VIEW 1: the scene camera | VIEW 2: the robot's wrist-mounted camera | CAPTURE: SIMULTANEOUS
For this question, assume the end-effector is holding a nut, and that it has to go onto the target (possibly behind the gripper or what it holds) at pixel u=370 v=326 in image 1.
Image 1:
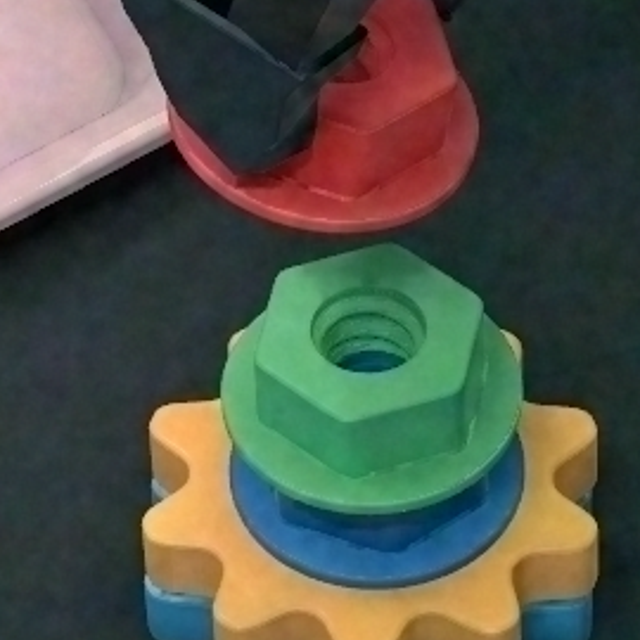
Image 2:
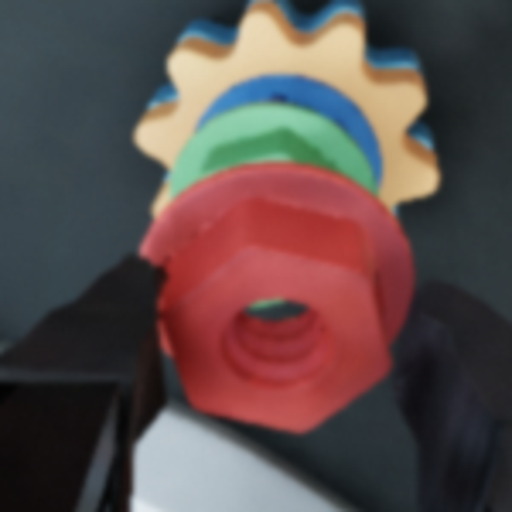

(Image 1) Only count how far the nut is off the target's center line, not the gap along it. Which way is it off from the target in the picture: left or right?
Left
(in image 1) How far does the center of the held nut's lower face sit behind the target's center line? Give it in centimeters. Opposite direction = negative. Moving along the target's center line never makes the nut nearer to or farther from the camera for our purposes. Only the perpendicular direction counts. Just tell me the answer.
0.7
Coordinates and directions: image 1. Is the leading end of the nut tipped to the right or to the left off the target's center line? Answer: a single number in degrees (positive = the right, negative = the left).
-10
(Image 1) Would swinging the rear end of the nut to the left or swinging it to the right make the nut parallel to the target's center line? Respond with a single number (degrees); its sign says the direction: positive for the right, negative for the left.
-10
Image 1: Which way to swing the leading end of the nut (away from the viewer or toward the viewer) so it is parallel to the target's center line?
away
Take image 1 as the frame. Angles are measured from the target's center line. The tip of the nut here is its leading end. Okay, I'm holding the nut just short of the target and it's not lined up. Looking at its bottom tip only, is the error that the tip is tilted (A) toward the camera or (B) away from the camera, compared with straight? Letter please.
A
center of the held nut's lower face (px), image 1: (320, 122)
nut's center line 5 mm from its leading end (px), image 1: (327, 90)
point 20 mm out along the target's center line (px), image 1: (366, 207)
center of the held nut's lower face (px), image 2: (274, 277)
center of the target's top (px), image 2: (266, 234)
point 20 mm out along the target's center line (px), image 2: (252, 304)
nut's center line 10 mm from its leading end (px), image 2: (277, 331)
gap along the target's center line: 2.6 cm
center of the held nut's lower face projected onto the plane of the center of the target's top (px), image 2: (290, 189)
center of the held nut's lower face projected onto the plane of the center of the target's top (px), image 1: (327, 280)
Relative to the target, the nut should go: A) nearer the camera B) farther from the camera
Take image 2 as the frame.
B
